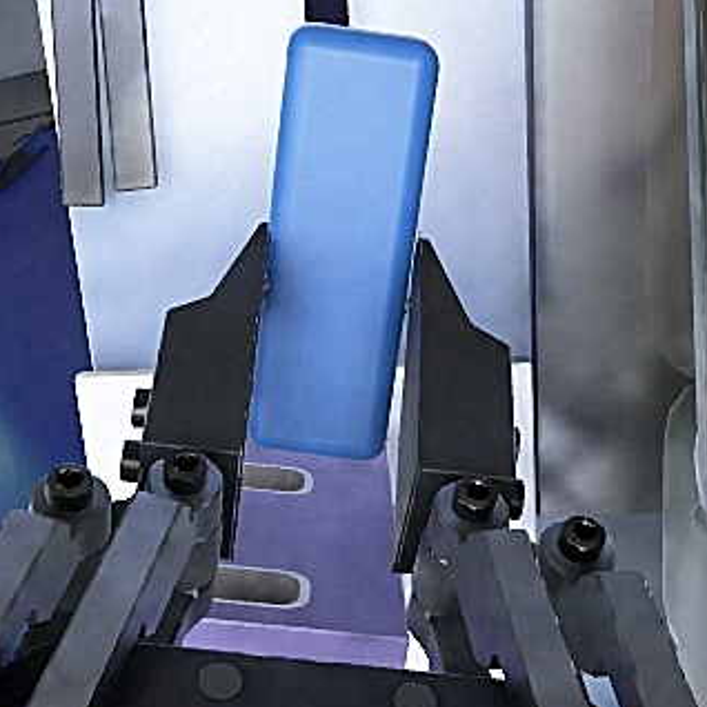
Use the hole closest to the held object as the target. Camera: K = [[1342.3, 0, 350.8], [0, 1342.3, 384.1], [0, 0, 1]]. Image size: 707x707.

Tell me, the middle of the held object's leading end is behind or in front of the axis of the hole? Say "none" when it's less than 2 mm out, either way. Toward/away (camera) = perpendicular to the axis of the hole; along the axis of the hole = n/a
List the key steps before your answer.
Leading end at (315, 450), hole at (234, 583)
Gap along the axis ≈ 31.6 mm
Pushed straight in, it lands at (295, 616)
Its miss has a component of 26.5 px toward the viewer
Scale that way ≈ 2.81 px/mm
Offset = 26.5 / 2.81 = 9.4 mm
=> in front

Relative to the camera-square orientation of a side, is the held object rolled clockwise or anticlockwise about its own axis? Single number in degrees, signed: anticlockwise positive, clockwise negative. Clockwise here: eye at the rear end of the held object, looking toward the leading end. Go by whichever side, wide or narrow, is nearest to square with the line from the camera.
3

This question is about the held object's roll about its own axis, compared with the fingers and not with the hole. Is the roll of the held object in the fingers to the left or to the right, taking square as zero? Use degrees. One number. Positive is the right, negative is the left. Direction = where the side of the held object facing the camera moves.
1

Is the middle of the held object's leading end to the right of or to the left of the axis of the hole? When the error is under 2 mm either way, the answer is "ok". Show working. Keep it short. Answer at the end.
Leading end at (315, 450), hole at (234, 583)
Gap along the axis ≈ 31.6 mm
Pushed straight in, it lands at (295, 616)
Its miss has a component of 63.8 px to the right
Scale that way ≈ 5.66 px/mm
Offset = 63.8 / 5.66 = 11.3 mm
=> right

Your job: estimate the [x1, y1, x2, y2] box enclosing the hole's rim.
[167, 564, 300, 604]
